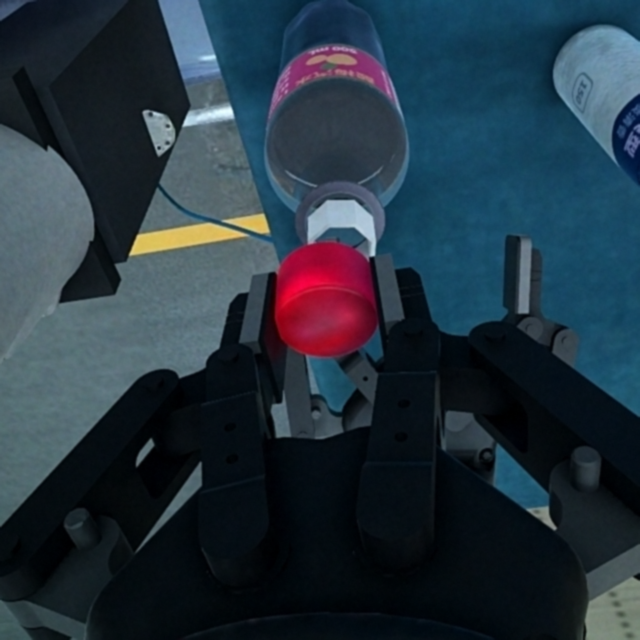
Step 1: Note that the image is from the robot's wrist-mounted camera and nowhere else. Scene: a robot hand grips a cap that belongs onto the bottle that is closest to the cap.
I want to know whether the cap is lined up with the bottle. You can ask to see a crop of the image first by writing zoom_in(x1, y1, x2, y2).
zoom_in(240, 170, 470, 400)
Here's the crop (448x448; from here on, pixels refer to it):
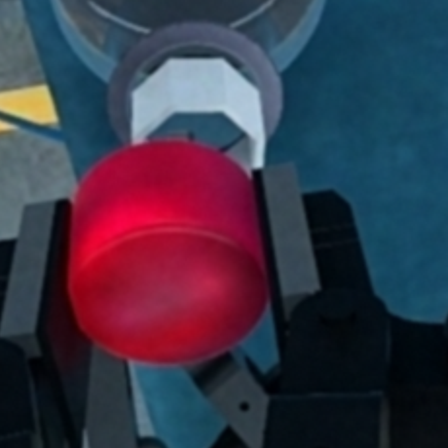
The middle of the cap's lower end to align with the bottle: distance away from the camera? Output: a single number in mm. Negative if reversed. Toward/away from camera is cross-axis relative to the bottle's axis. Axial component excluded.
4.9
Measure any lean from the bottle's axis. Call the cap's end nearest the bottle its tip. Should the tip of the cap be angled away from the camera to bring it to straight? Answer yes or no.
yes
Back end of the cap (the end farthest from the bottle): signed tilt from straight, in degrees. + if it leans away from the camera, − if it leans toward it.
4°
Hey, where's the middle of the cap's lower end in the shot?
(166, 217)
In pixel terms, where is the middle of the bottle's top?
(197, 161)
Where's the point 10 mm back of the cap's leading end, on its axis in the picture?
(168, 259)
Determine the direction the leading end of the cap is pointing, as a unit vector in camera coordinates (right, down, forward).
[-0.01, -0.68, 0.73]
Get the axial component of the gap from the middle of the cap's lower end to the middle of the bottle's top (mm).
23.1
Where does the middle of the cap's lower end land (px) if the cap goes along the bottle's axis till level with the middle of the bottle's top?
(165, 138)
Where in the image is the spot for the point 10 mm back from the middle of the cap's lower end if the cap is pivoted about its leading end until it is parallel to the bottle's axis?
(167, 255)
